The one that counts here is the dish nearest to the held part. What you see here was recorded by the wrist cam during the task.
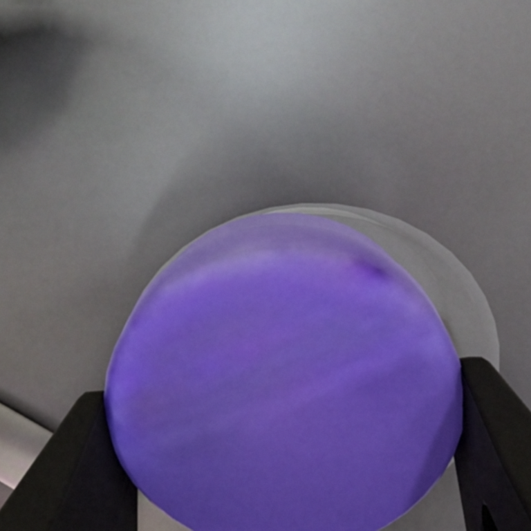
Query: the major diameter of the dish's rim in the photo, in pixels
356 px

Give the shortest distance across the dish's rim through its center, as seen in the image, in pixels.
295 px

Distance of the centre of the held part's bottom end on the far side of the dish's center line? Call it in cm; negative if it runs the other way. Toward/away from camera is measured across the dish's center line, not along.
-1.42

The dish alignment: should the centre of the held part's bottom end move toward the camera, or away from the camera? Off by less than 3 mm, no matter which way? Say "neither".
Away

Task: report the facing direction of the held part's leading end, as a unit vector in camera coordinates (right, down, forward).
[0.05, -0.36, 0.93]

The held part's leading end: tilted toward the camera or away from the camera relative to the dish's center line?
Away

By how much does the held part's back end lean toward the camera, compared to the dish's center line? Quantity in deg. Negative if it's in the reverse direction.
4

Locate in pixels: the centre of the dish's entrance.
(308, 379)

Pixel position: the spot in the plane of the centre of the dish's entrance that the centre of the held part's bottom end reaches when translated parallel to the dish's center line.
(280, 303)

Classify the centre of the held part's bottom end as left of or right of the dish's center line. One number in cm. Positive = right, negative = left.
-0.33

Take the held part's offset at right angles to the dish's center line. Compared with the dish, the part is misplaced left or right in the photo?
Left

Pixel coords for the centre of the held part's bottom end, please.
(282, 342)

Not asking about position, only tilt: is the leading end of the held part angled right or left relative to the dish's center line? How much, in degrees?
Right, 2°

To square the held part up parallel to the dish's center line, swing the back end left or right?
Right

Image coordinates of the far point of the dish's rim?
(320, 512)
